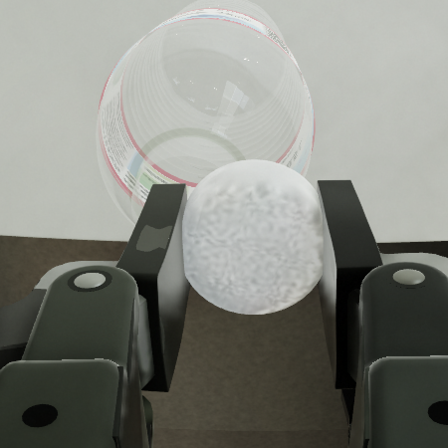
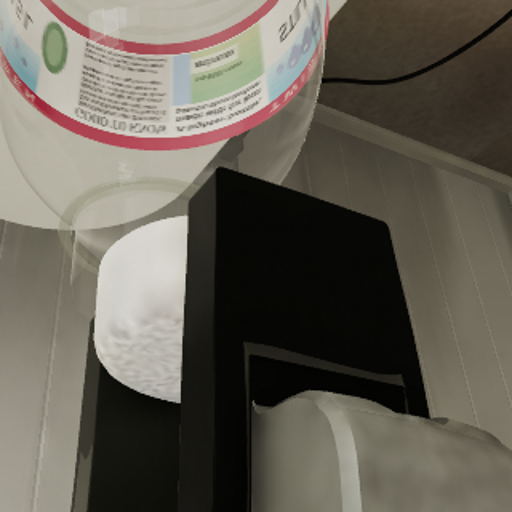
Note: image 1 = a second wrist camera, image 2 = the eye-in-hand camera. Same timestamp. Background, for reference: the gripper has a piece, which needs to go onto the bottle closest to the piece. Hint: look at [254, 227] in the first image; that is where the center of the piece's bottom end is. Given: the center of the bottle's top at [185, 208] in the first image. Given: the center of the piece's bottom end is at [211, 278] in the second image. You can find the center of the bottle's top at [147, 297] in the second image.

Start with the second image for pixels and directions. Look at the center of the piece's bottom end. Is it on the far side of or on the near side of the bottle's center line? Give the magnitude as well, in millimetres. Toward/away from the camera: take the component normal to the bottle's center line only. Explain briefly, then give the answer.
The second image: leading end at [211, 278], bottle at [147, 297]
The first image: leading end at [254, 227], bottle at [185, 208]
Let g be the gap along the axis, d the offset away from the second image's camera, and s the offset to the right in the second image
s ≈ 8.5 mm
In the second image it looks -2.7 mm out along the axis: 0.87 g + 0.5 d - 0.02 s = -2.7
In the first image it looks 14.0 mm across the axis (right is positive): -0.75 d + 0.66 s = 14.0
Solving: g = 3.5 mm, d = -11.2 mm
=> Near side, 11.2 mm
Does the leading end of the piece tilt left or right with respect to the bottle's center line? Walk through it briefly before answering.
Leading end at [211, 278]
10 mm back along its center line: [210, 351]
If it were straight, that would be at [213, 351]
The difference has a component of 2.8 px left
At about 8.53 px/mm, that's 2.8 / 8.53 = 0.3 mm
Its tail end leans asin(0.3 / 10) = 2° that way, so its leading end points right
=> Right
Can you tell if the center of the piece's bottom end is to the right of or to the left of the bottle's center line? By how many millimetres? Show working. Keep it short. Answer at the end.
Leading end at [211, 278], bottle at [147, 297]
Gap along the axis ≈ 3.5 mm
Pushed straight on, it lands at [210, 255]
Its miss has a component of 62.6 px right
Scale that way ≈ 7.36 px/mm
Offset = 62.6 / 7.36 = 8.5 mm
=> Right, 8.5 mm
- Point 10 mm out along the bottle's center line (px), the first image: [180, 229]
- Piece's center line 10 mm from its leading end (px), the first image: [253, 249]
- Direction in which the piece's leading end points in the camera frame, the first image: [0.08, -0.24, 0.97]
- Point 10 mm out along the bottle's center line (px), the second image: [145, 362]
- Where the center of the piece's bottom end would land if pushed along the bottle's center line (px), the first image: [254, 219]
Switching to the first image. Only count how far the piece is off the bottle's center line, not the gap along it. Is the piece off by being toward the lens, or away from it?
Away from the lens, 0.9 mm.
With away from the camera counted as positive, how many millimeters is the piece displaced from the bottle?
0.9 mm
